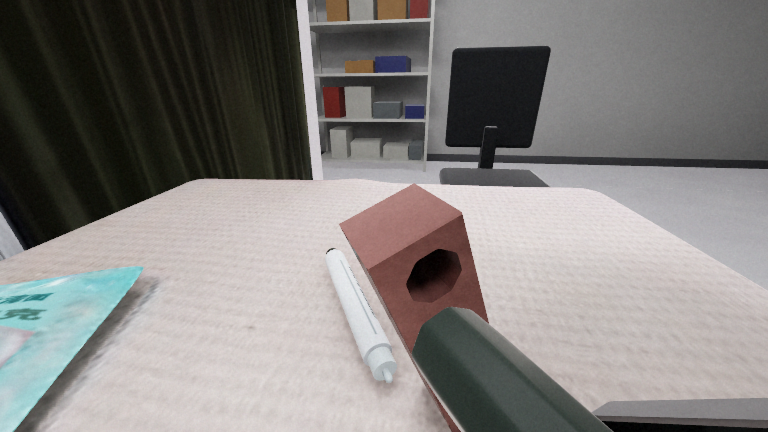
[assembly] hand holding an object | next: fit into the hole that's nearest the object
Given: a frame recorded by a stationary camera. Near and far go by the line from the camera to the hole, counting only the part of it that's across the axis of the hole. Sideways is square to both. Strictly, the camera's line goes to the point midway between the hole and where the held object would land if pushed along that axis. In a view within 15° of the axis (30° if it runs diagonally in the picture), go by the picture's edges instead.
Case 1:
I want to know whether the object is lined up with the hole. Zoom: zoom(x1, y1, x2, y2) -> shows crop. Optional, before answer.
zoom(250, 142, 540, 432)
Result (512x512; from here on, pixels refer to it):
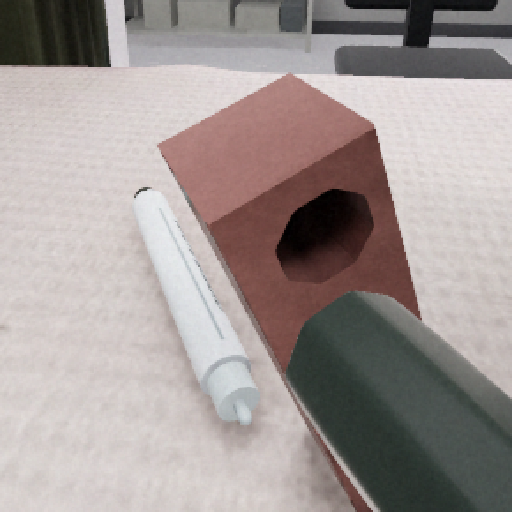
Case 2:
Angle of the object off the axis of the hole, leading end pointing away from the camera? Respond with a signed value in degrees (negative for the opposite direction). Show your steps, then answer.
If it were straight, the object would be seen about 58° from end-on
It's seen about 50° from end-on
Its back end leans 58 - 50 = 8° towards the camera, so its leading end points away from the camera
So: +8
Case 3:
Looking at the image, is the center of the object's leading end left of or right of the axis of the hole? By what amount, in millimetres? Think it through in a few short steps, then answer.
Leading end at (347, 352), hole at (326, 238)
Gap along the axis ≈ 19.3 mm
Pushed straight in, it lands at (271, 252)
Its miss has a component of 51.1 px left
Scale that way ≈ 6.75 px/mm
Offset = 51.1 / 6.75 = 7.6 mm
So: Left, 7.6 mm
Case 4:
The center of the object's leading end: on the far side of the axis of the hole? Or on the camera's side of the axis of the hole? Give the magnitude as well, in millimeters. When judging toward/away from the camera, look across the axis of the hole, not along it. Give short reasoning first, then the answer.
Leading end at (347, 352), hole at (326, 238)
Gap along the axis ≈ 19.3 mm
Pushed straight in, it lands at (271, 252)
Its miss has a component of 25.9 px towards the camera
Scale that way ≈ 4.75 px/mm
Offset = 25.9 / 4.75 = 5.5 mm
So: Camera's side, 5.5 mm
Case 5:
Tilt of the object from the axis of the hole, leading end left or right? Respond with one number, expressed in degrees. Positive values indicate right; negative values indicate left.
-5
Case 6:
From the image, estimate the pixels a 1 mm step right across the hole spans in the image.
6.6
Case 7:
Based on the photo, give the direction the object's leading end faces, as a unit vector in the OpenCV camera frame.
[-0.37, -0.23, 0.90]
